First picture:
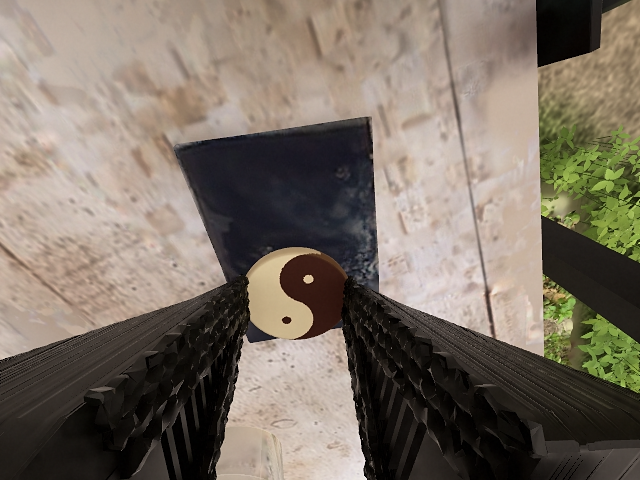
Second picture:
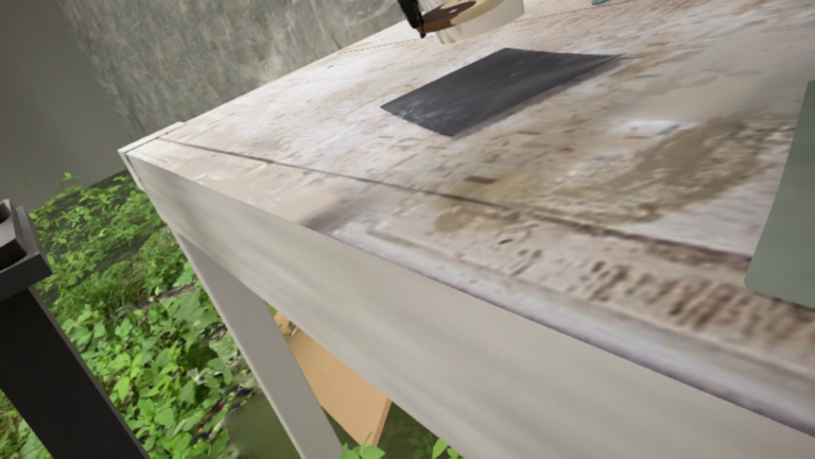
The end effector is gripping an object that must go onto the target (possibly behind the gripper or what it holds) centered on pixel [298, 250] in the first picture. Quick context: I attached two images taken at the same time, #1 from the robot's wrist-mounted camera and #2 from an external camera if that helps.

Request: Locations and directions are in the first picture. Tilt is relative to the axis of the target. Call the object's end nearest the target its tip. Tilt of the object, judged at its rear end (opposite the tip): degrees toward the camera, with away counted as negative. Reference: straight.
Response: 4°
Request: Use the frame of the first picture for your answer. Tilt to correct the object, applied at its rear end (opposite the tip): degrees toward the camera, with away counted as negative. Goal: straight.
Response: -4°
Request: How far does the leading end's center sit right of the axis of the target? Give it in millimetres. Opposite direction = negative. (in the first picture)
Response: 0.0
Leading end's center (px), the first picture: (297, 293)
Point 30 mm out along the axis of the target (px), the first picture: (297, 288)
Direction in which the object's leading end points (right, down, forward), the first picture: [-0.08, -0.40, 0.91]
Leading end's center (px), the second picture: (460, 14)
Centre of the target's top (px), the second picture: (483, 86)
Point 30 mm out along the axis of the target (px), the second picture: (463, 22)
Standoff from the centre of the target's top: 33.9 mm
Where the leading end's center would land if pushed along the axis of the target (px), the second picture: (483, 86)
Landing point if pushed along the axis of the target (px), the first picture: (298, 249)
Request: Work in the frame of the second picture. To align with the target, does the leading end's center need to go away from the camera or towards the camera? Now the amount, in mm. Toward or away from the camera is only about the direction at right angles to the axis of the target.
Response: 0.6 mm away
